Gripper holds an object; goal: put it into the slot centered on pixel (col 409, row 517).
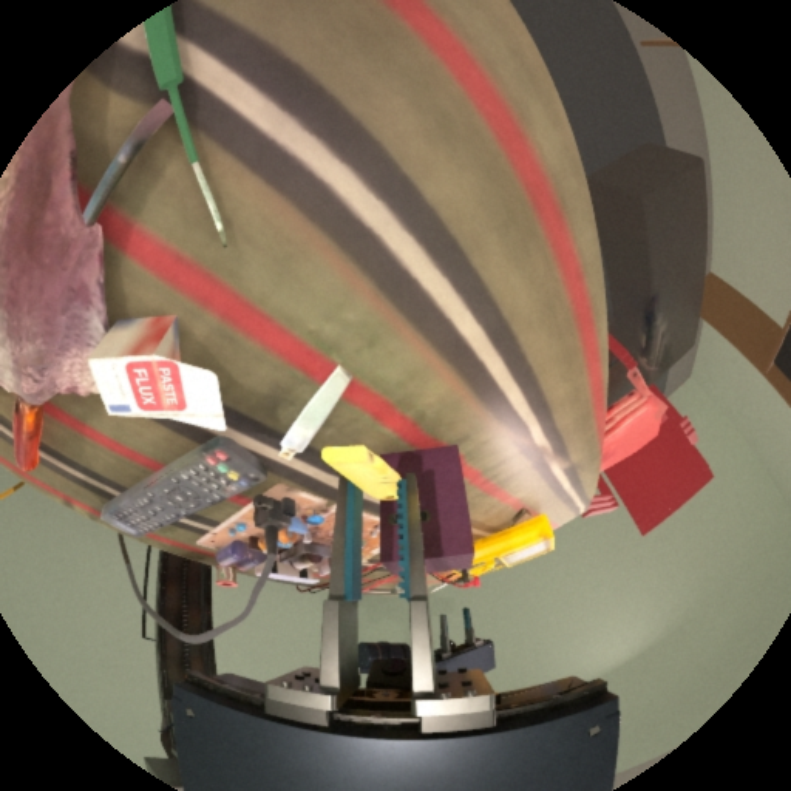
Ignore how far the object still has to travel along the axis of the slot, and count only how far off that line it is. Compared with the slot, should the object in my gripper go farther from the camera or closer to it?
It should go closer to the camera.
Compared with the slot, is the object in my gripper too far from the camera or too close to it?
It's too far from the camera.
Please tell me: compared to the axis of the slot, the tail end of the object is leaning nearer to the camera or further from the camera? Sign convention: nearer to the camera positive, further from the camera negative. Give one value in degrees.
16
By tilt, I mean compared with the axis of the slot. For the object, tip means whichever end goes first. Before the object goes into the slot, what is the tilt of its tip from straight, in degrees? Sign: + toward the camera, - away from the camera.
-16°
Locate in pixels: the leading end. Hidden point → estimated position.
x=394, y=496
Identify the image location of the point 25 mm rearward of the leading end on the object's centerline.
x=385, y=489
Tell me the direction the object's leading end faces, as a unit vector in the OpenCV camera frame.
[0.15, 0.44, 0.88]
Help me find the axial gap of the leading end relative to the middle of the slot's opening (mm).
19.9
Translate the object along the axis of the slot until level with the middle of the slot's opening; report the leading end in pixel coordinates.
x=399, y=509
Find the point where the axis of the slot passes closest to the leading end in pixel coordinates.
x=404, y=504
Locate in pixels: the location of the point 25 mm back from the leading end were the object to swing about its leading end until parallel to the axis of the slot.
x=384, y=474
